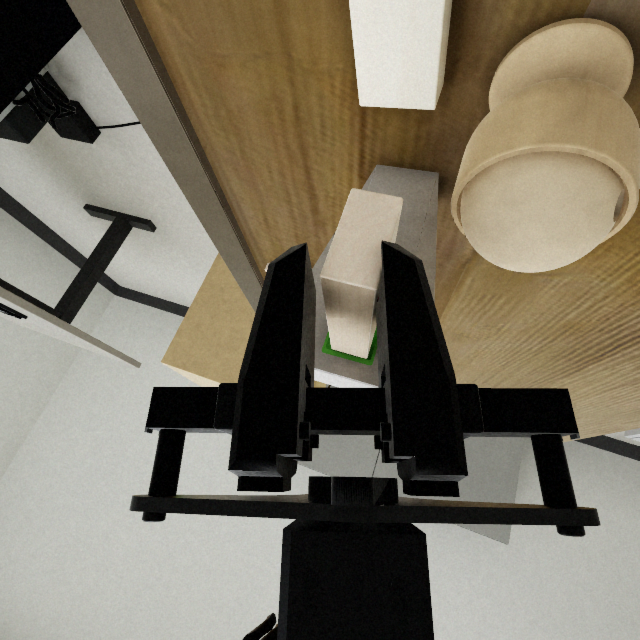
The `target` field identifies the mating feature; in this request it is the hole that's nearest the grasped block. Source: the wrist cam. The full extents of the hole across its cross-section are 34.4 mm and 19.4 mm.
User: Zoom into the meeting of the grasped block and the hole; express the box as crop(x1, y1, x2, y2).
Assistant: crop(220, 130, 490, 400)
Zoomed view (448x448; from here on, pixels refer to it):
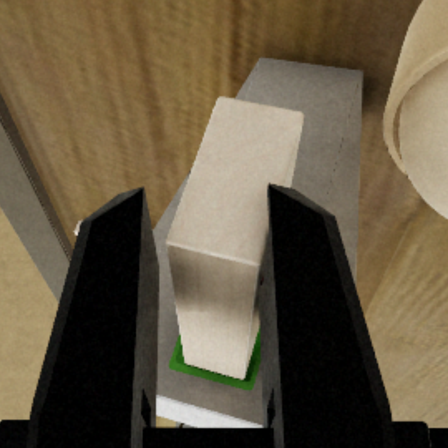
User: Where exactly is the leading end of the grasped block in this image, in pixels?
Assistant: [230, 317]
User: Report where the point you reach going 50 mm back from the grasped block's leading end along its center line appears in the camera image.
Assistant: [235, 208]
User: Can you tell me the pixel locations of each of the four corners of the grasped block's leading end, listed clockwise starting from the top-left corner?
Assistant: [218, 258], [274, 272], [244, 380], [184, 363]
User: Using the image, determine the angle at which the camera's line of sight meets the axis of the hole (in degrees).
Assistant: 25°
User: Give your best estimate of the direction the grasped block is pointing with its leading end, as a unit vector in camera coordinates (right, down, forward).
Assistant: [0.08, 0.38, 0.92]
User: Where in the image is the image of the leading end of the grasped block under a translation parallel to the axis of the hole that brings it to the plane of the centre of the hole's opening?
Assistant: [231, 321]
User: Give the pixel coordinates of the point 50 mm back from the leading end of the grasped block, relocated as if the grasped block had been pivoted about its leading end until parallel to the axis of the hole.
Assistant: [217, 201]
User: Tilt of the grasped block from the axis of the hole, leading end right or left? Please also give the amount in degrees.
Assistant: left, 3°
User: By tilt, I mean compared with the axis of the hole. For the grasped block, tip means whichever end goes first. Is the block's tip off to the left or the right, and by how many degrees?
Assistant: The left, 3°
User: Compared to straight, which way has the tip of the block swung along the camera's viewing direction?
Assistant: Away from the camera
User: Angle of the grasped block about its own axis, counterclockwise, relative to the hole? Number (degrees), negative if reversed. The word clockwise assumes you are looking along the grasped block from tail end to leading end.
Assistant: 1
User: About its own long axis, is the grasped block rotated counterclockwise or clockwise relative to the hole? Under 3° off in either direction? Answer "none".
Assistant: none
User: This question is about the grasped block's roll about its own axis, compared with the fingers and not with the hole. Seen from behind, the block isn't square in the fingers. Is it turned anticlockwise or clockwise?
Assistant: clockwise
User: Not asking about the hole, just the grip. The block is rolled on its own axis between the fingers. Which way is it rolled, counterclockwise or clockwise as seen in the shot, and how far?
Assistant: Clockwise, 17°
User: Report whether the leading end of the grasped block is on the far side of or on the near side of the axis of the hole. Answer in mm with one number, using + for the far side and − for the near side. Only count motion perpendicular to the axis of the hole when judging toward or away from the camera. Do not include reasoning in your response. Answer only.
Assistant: -2.9
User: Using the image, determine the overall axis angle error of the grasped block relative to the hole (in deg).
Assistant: 4°
